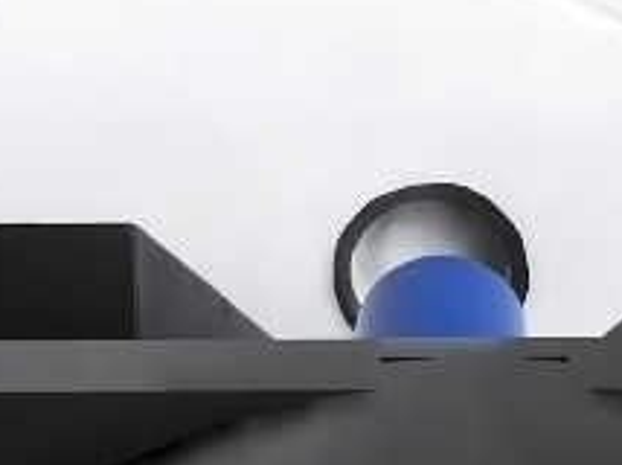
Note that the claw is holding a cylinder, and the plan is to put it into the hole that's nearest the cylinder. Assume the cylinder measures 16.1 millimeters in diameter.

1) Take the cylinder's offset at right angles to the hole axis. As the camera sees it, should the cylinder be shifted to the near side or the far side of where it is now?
the far side

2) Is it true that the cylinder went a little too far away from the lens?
No

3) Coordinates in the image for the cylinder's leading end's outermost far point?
(436, 407)

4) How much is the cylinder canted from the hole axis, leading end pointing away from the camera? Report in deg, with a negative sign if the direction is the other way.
0

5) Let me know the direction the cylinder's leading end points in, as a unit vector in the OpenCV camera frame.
[0.08, -0.45, 0.89]

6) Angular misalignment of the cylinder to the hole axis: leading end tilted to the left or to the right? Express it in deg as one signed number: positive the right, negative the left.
-1

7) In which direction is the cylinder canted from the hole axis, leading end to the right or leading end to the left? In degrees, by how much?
left, 1°

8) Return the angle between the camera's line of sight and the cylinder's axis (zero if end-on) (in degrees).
25°

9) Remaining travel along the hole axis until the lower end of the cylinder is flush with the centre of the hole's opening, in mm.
25.9 mm

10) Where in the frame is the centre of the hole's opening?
(430, 274)

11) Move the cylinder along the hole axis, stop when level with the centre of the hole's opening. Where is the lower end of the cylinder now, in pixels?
(446, 228)

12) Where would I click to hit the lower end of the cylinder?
(441, 331)

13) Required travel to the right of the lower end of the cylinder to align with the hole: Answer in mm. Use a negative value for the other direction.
-1.4

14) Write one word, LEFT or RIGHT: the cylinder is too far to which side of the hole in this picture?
RIGHT
